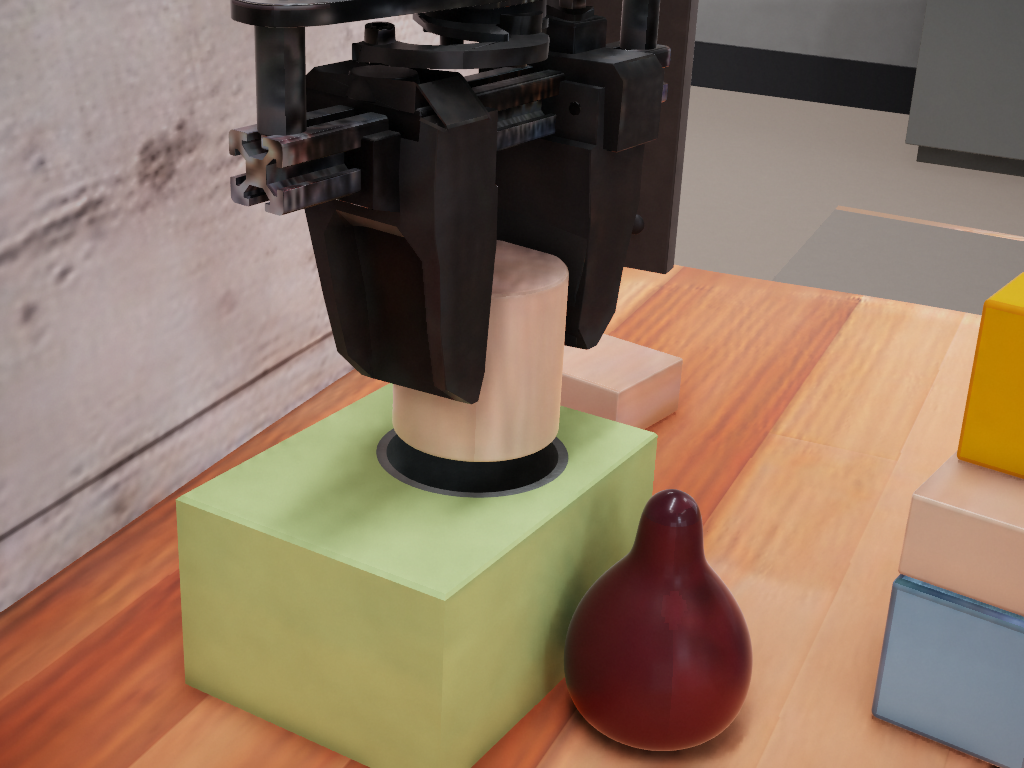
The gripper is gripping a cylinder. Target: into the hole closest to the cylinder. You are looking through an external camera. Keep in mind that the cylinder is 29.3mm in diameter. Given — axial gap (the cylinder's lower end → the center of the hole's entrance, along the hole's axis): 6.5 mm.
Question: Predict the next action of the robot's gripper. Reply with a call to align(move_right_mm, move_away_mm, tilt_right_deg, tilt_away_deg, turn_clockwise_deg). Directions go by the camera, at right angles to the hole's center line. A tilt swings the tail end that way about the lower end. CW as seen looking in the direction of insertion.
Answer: align(-0.3, 2.8, 0, 0, 0)

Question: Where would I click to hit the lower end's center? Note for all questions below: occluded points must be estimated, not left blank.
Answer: (475, 426)

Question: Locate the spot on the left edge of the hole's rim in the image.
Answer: (386, 449)

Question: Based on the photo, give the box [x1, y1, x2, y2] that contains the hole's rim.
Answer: [386, 416, 558, 492]

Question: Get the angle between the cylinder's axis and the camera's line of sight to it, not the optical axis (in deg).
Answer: 64.8 degrees

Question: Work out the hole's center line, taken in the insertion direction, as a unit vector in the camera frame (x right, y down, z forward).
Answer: [-0.05, 0.92, 0.40]

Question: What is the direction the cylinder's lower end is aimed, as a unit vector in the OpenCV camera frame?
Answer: [-0.05, 0.92, 0.40]

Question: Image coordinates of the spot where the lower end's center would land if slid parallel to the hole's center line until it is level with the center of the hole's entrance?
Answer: (474, 459)

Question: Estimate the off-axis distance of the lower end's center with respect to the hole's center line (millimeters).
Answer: 2.8 mm
